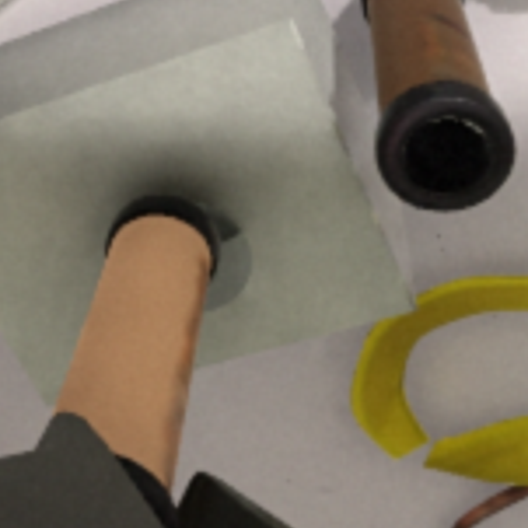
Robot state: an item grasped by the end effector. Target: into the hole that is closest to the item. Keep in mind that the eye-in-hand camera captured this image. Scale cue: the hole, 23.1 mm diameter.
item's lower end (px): x=164, y=239
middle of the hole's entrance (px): x=183, y=258
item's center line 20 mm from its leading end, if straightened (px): x=145, y=327
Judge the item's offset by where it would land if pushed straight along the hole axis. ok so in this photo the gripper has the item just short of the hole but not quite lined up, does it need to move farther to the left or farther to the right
farther to the right
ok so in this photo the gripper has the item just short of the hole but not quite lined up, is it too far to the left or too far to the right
too far to the left
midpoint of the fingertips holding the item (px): x=112, y=497
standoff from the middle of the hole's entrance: 0.4 mm
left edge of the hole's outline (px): x=115, y=244
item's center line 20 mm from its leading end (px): x=146, y=326
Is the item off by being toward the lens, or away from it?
Toward the lens, 3.3 mm.
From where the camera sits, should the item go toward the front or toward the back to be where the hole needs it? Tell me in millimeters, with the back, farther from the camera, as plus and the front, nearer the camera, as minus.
+3.3 mm
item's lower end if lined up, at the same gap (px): x=183, y=260
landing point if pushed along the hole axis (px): x=165, y=238
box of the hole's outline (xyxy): [116, 200, 252, 313]
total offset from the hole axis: 4.9 mm
